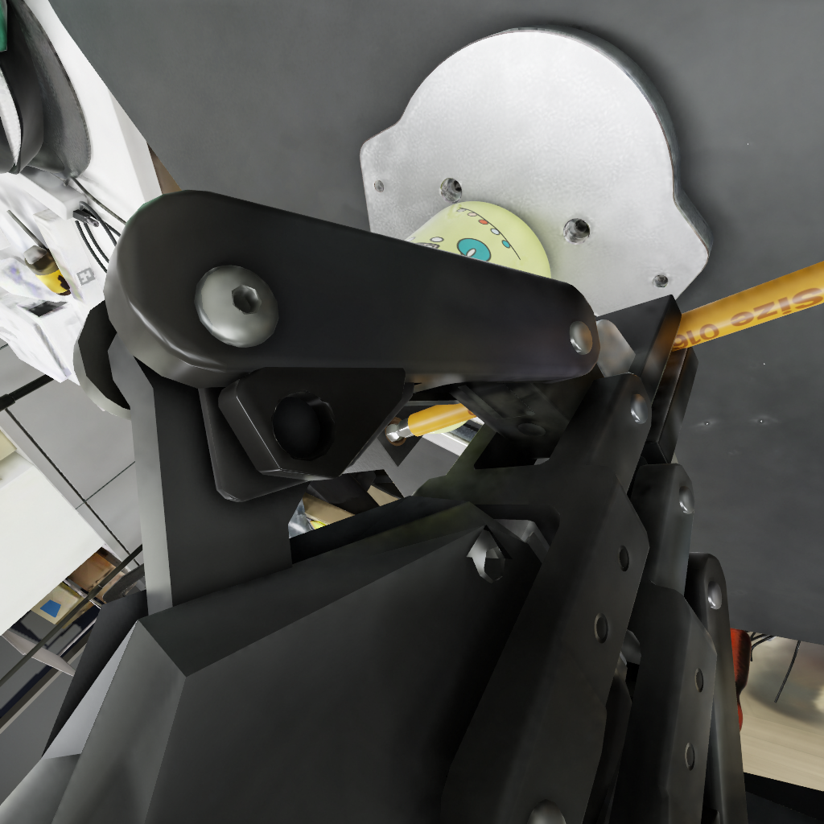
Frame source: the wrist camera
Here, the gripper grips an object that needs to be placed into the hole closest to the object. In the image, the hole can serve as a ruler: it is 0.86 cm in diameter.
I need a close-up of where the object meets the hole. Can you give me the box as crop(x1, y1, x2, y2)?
crop(340, 380, 450, 490)
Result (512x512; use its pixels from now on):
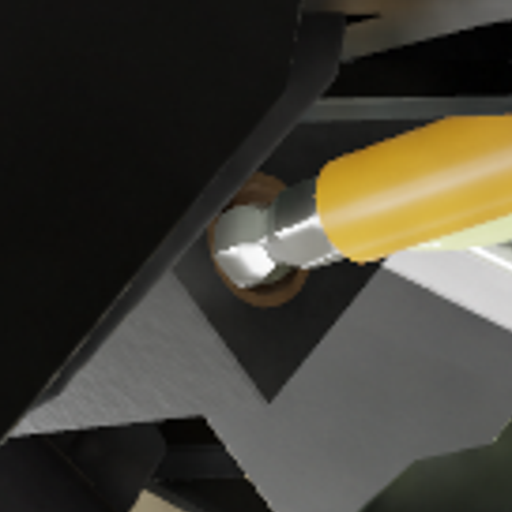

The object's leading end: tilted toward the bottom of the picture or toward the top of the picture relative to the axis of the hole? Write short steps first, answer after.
Leading end at (233, 251)
10 mm back along its center line: (333, 216)
If it were straight, that would be at (322, 234)
The difference has a component of 15.7 px toward the top of the picture
At about 13.88 px/mm, that's 15.7 / 13.88 = 1.1 mm
Its rear end leans asin(1.1 / 10) = 6° that way, so its leading end points toward the bottom of the picture
Answer: Down

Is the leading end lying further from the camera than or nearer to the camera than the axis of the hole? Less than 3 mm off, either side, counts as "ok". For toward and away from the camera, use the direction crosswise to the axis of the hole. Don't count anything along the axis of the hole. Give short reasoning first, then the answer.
Leading end at (233, 251), hole at (261, 239)
Gap along the axis ≈ 0.9 mm
Pushed straight in, it lands at (225, 253)
Its miss has a component of 37.8 px nearer to the camera
Scale that way ≈ 10.08 px/mm
Offset = 37.8 / 10.08 = 3.7 mm
Answer: Nearer

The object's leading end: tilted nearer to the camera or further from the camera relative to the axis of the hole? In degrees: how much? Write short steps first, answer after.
Leading end at (233, 251)
10 mm back along its center line: (333, 216)
If it were straight, that would be at (322, 234)
The difference has a component of 15.7 px further from the camera
At about 10.26 px/mm, that's 15.7 / 10.26 = 1.5 mm
Its rear end leans asin(1.5 / 10) = 9° that way, so its leading end points nearer to the camera
Answer: 9° nearer
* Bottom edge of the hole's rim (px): (272, 294)
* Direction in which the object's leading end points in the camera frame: [-0.74, 0.28, 0.61]
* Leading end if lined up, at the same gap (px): (269, 238)
